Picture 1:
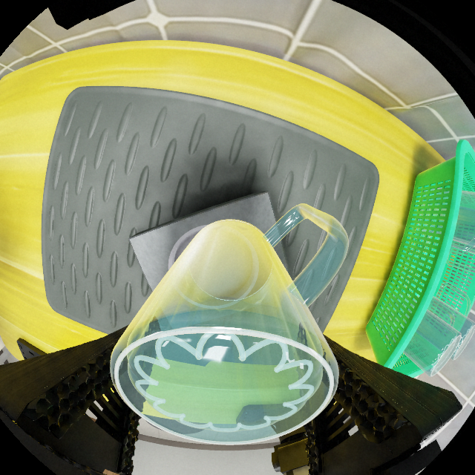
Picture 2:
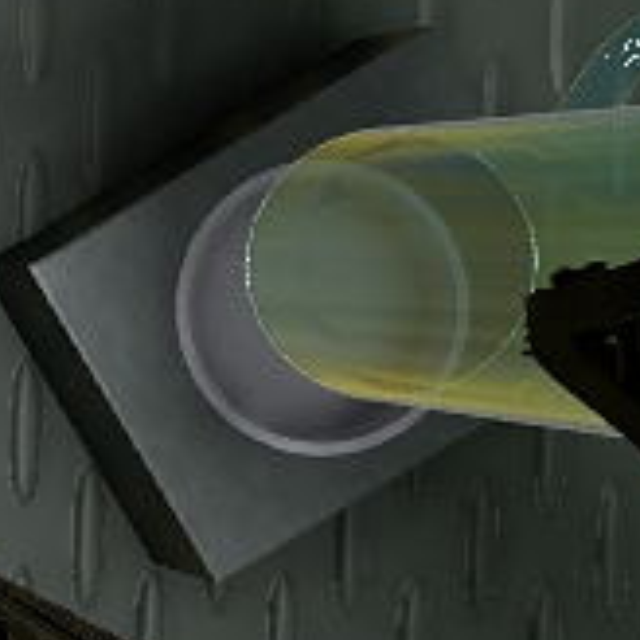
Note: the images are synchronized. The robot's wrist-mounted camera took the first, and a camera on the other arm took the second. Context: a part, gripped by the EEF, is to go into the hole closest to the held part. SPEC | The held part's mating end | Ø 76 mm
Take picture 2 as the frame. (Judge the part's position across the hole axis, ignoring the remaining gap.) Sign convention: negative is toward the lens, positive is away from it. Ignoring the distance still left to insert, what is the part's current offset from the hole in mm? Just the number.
11.9
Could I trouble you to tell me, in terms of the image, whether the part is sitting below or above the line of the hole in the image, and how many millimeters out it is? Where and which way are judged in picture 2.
Above, 12.6 mm
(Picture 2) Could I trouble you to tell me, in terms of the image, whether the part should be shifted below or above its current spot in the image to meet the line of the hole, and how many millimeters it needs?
Below, 12.6 mm
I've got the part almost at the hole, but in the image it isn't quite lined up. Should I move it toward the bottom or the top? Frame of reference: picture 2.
bottom
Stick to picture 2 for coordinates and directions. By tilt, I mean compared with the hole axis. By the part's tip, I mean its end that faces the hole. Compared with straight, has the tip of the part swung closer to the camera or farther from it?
farther
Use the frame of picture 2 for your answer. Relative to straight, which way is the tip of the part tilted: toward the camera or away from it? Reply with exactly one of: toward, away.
away
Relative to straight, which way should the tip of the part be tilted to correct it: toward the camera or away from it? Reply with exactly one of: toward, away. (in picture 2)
toward
